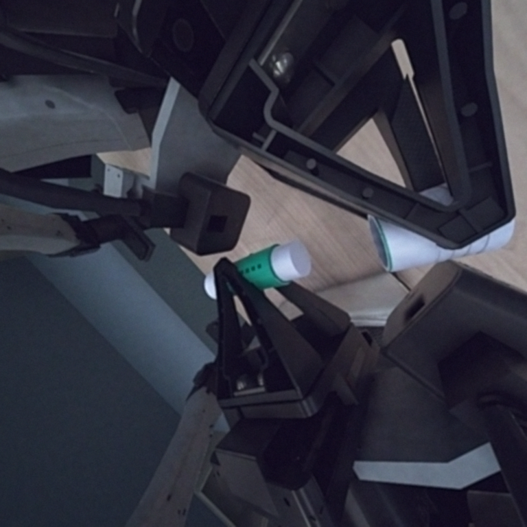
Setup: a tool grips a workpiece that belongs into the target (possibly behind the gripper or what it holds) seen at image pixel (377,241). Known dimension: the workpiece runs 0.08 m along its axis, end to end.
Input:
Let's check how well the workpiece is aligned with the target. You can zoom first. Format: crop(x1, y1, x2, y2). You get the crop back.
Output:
crop(210, 110, 490, 390)
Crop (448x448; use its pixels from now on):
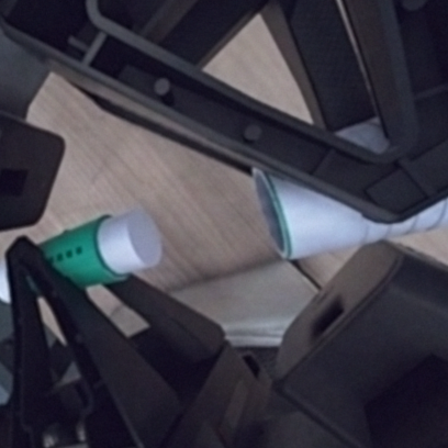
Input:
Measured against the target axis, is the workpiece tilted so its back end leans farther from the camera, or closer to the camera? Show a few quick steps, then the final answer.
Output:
If it were straight, the workpiece would be seen about 104° from end-on
It's seen about 118° from end-on
Its back end leans 118 - 104 = 14° farther from the camera, so its leading end points closer to the camera
So: farther
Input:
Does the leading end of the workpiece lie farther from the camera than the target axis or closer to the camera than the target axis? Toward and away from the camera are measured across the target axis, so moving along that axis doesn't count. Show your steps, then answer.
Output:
Leading end at (145, 236), target at (268, 211)
Gap along the axis ≈ 33.2 mm
Pushed straight in, it lands at (260, 201)
Its miss has a component of 5.4 px farther from the camera
Scale that way ≈ 0.57 px/mm
Offset = 5.4 / 0.57 = 9.5 mm
So: farther
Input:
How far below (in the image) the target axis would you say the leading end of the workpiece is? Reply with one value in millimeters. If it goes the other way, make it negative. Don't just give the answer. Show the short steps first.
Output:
Leading end at (145, 236), target at (268, 211)
Gap along the axis ≈ 33.2 mm
Pushed straight in, it lands at (260, 201)
Its miss has a component of 11.3 px up in the image
Scale that way ≈ 3.85 px/mm
Offset = 11.3 / 3.85 = 2.9 mm
So: -2.9
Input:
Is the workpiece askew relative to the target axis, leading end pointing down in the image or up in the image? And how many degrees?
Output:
1° up
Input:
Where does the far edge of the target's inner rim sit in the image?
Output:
(262, 212)
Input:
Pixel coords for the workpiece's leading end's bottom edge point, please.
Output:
(154, 265)
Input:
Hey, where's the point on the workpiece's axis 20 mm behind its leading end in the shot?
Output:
(99, 251)
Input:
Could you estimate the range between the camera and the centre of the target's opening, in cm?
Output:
8.2 cm
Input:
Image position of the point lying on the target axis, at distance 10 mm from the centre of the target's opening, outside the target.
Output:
(224, 223)
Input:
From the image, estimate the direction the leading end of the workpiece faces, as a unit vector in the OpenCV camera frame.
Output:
[0.72, -0.26, -0.65]
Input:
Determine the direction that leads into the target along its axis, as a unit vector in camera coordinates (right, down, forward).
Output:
[0.86, -0.27, -0.44]
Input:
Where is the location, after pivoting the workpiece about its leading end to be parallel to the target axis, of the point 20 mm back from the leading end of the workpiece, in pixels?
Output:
(92, 252)
